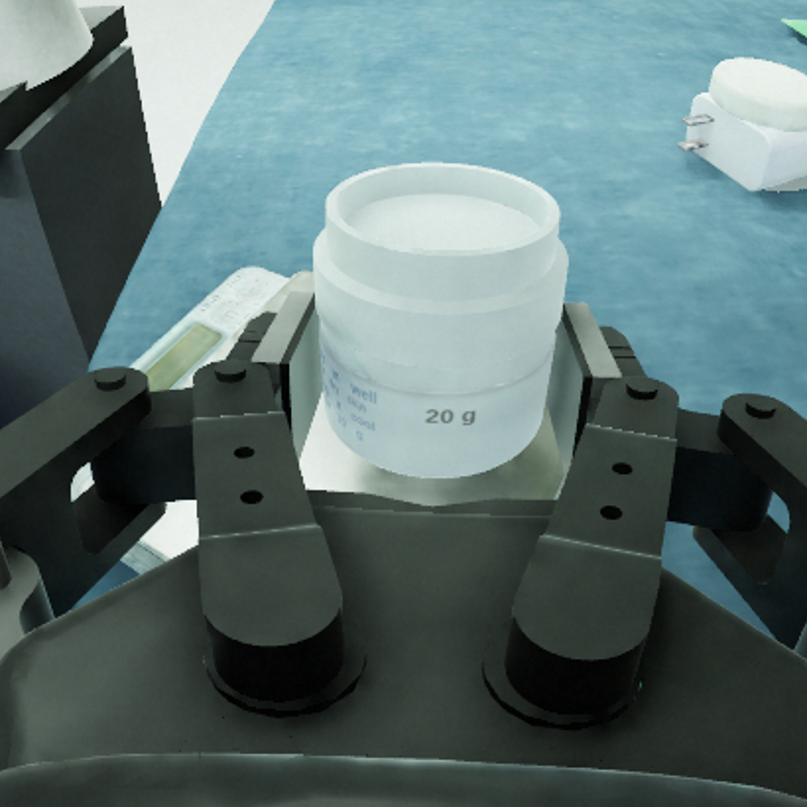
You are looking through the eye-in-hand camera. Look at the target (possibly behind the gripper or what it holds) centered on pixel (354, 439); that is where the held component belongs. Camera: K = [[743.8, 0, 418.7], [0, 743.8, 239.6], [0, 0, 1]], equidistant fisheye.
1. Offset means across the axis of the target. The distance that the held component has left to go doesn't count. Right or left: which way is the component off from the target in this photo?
It's off to the right.
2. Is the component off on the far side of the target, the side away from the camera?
No
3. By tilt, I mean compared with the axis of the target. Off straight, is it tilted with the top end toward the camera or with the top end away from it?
Top away
